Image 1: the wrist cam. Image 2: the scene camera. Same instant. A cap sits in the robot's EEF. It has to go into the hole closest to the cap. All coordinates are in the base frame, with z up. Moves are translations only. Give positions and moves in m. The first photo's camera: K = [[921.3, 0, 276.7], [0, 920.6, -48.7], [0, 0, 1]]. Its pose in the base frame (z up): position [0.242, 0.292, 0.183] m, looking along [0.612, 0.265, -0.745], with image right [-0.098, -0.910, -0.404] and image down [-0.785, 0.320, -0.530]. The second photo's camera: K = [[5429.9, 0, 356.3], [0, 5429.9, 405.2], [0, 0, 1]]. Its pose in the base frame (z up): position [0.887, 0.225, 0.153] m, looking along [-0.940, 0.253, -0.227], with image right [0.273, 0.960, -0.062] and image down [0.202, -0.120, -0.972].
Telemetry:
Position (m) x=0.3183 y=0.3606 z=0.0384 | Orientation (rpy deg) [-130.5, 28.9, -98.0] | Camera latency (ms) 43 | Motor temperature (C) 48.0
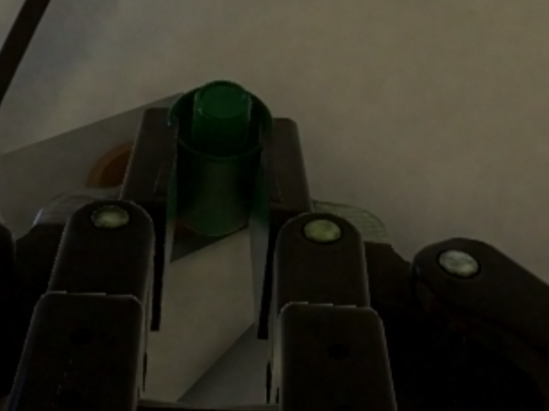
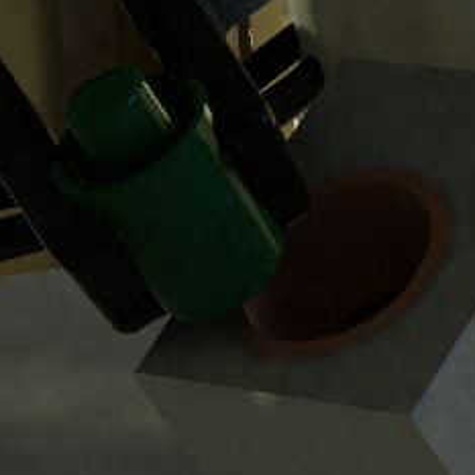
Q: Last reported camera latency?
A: 43 ms
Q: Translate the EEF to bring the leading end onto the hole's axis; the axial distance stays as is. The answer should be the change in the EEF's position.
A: x=0.0071 y=0.0099 z=0.0032
